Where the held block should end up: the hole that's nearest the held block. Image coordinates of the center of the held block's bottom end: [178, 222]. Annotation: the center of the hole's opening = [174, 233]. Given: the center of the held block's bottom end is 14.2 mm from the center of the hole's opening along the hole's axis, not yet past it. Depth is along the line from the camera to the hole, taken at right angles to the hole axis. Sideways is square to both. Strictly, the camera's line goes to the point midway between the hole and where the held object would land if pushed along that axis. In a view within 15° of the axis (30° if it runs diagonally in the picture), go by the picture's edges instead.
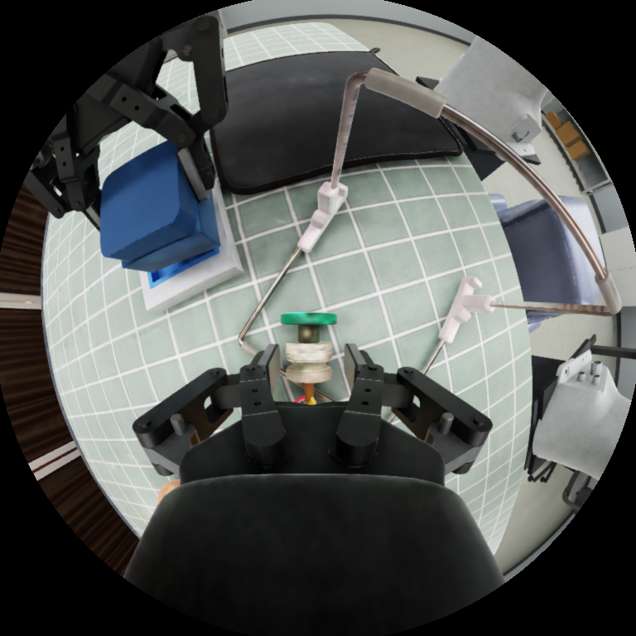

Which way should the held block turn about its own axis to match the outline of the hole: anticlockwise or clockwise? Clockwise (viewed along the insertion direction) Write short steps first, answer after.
Across its leading end, its midline runs from [147, 237] to [214, 208]
Matched to the hole, that would run from [148, 240] to [214, 205]
So it's rolled about 6° clockwise
Answer: Anticlockwise
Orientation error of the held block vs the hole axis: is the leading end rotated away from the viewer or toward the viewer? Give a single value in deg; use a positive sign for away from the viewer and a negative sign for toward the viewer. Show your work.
If it were straight, the held block would be seen about 42° from end-on
It's seen about 35° from end-on
Its tail end leans 42 - 35 = 7° toward the viewer, so its leading end points away from the viewer
Answer: +7
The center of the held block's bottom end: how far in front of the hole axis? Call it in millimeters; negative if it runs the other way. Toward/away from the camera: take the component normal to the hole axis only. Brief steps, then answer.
Leading end at [178, 222], hole at [174, 233]
Gap along the axis ≈ 14.2 mm
Pushed straight in, it lands at [187, 228]
Its miss has a component of 7.9 px toward the viewer
Scale that way ≈ 0.83 px/mm
Offset = 7.9 / 0.83 = 9.5 mm
Answer: +9.5
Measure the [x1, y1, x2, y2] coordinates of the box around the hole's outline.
[144, 188, 213, 283]
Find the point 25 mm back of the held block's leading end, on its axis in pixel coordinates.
[162, 212]
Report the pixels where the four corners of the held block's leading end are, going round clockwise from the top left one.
[145, 204], [210, 176], [221, 246], [152, 273]
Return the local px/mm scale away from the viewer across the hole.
0.8
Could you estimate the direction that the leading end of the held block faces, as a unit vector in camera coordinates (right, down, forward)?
[-0.11, -0.09, 0.99]
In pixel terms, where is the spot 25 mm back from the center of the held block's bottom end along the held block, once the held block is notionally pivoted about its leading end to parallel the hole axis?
[161, 210]
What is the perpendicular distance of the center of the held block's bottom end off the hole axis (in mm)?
13.4
